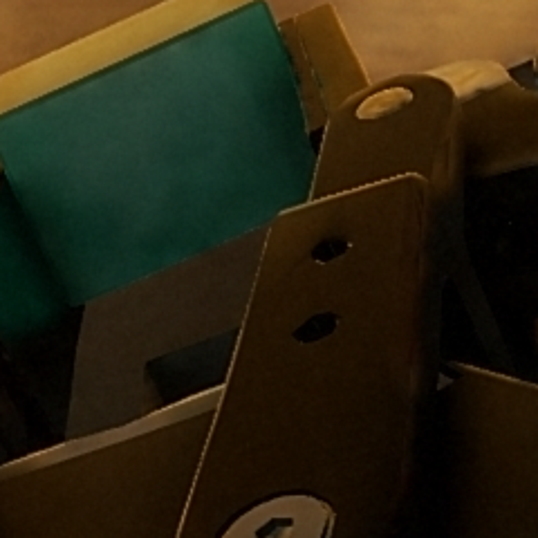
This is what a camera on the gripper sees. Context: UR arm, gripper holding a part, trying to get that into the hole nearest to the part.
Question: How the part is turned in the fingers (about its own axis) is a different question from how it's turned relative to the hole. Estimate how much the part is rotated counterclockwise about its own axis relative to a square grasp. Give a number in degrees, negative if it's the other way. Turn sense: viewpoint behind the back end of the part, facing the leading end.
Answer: 7
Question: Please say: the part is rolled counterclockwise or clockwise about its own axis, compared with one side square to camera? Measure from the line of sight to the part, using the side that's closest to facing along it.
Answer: Clockwise
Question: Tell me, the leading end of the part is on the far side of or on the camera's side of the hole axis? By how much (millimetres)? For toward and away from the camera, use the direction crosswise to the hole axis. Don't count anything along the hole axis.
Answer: 1.0 mm to the camera's side
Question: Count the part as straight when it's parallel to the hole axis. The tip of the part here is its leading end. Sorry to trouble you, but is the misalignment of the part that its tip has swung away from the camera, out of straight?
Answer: No
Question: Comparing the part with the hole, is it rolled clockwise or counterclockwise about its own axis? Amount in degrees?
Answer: 7° counterclockwise
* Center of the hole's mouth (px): (267, 371)
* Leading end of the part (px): (195, 214)
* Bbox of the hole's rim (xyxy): [132, 271, 415, 484]
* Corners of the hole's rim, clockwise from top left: (145, 361), (382, 271), (415, 382), (132, 484)
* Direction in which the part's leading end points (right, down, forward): [0.41, 0.90, 0.12]
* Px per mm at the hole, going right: 7.7
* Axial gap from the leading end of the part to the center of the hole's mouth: 24.2 mm
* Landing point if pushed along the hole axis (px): (268, 375)
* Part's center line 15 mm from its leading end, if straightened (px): (147, 106)
